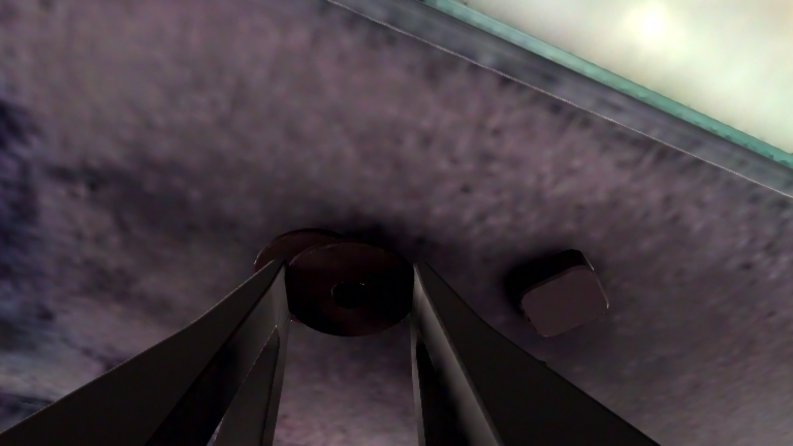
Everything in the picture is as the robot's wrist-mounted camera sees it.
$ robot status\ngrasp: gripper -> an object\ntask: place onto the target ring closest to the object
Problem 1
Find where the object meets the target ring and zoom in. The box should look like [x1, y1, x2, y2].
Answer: [160, 100, 490, 430]
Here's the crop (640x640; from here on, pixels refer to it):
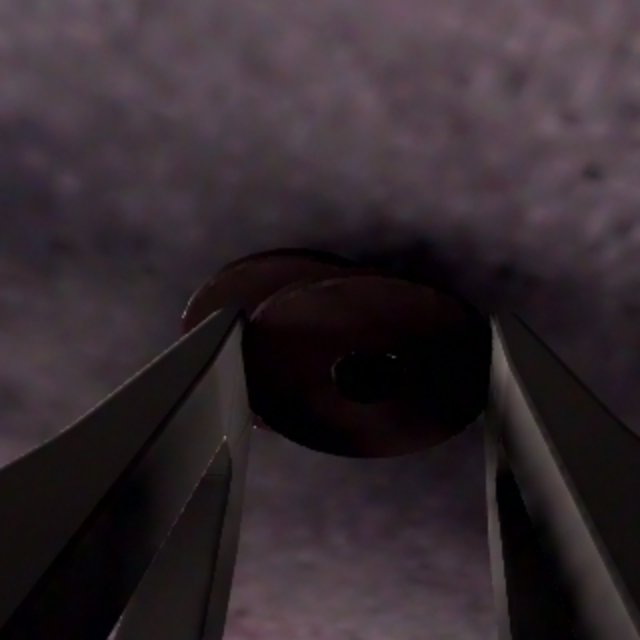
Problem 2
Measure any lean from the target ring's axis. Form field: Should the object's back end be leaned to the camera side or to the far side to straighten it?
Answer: The back end should be leaned 5.5° to the camera side.
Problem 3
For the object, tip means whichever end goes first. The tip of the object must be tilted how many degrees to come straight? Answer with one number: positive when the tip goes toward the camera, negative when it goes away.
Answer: -5.5°
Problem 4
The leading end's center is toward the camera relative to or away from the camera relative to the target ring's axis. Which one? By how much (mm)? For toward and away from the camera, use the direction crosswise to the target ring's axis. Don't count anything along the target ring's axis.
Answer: toward, 8 mm
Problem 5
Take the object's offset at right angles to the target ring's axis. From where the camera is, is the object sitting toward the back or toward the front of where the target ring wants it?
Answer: front
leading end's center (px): (369, 363)
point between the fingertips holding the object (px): (369, 352)
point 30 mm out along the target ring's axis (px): (271, 553)
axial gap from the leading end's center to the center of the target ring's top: 10 mm
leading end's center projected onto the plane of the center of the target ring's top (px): (371, 309)
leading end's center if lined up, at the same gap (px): (290, 408)
